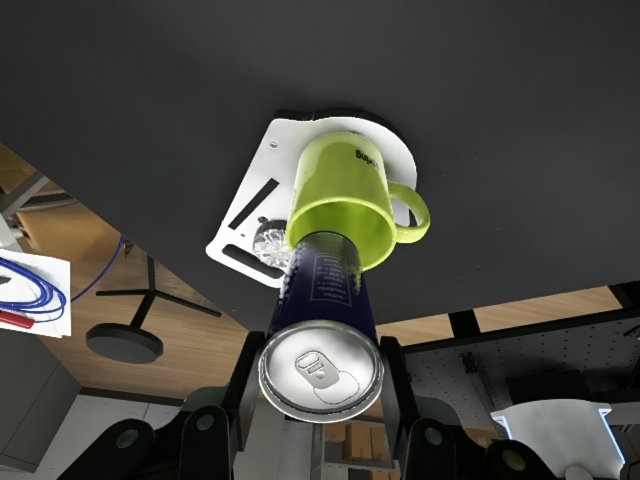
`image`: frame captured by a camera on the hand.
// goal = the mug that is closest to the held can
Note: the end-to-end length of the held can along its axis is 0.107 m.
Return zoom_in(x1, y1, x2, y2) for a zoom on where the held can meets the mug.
zoom_in(80, 90, 470, 480)
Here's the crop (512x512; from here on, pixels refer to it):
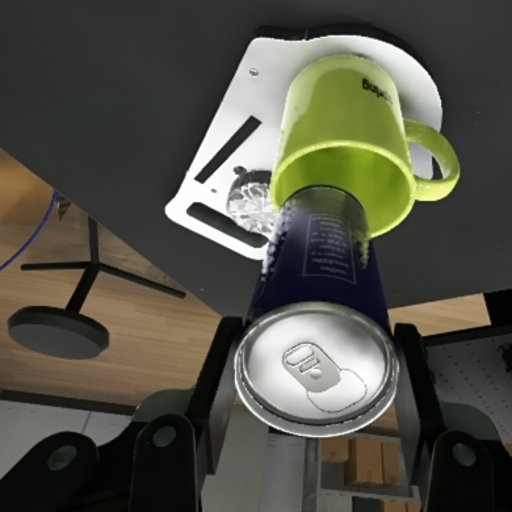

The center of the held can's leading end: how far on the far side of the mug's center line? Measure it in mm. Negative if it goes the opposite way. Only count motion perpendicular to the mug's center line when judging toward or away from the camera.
-0.3

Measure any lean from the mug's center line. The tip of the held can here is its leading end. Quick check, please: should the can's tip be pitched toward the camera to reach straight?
Yes

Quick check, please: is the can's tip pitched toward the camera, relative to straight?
No
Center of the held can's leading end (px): (321,226)
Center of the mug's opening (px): (341,199)
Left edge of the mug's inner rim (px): (274,197)
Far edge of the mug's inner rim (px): (339,239)
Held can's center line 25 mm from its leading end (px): (321,247)
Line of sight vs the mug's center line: 47 deg
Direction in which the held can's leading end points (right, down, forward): [0.03, -0.36, 0.93]
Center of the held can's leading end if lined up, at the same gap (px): (341,226)
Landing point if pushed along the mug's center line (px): (323,198)
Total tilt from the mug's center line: 26 deg
